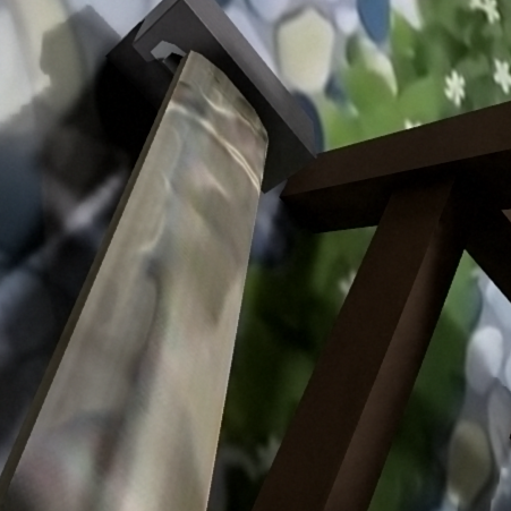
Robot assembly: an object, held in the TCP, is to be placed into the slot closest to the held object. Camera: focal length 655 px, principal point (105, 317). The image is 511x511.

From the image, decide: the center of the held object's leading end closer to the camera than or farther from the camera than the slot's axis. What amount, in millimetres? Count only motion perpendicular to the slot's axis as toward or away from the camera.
4.1 mm closer

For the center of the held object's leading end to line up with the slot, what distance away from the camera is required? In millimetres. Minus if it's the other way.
4.1

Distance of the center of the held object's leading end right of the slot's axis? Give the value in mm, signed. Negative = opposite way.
7.2

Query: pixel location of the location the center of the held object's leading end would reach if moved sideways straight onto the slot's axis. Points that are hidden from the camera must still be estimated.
(209, 106)

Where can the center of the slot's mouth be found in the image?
(211, 98)

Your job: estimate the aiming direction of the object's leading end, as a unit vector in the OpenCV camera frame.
[0.25, -0.66, 0.71]

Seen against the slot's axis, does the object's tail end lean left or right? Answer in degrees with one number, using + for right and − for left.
-3

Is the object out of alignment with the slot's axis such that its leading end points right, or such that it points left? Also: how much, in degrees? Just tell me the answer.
3° right

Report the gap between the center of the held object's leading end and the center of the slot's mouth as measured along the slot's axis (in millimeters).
7.3

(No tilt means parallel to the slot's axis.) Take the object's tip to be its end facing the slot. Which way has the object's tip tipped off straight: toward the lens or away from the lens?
Toward the lens, by 3°.

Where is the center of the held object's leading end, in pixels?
(230, 98)

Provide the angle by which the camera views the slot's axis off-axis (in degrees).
21

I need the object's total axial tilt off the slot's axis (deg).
4
